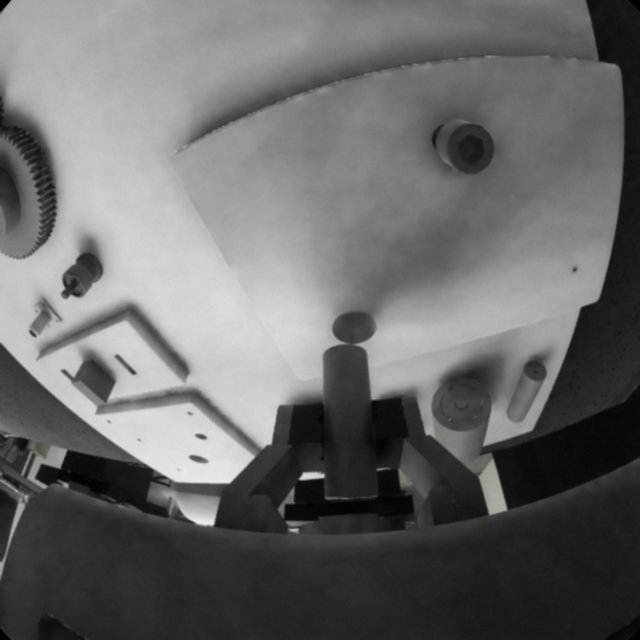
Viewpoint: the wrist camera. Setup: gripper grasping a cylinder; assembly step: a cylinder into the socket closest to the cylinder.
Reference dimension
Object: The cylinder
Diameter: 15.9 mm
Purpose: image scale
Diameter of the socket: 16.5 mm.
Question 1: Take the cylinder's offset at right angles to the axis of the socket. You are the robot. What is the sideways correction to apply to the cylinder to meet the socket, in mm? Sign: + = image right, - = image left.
+4.5 mm
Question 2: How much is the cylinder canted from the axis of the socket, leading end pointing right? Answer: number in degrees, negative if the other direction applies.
+1
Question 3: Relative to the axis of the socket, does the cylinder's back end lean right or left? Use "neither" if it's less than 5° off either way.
neither
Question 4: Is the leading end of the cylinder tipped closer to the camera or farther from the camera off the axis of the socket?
Closer
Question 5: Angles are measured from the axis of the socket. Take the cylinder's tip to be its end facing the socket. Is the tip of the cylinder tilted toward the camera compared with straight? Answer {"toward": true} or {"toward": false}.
{"toward": true}
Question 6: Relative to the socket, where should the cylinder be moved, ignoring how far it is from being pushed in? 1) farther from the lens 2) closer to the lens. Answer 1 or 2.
2
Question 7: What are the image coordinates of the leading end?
x=344, y=354
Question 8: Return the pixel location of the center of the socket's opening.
x=354, y=328
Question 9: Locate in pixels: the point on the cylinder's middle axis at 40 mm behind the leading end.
x=350, y=468
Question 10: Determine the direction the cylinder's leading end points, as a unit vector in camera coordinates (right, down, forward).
[-0.01, -0.83, 0.56]
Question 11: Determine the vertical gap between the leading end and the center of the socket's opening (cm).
1.10 cm
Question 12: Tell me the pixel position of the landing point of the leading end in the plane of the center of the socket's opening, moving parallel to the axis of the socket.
x=343, y=332
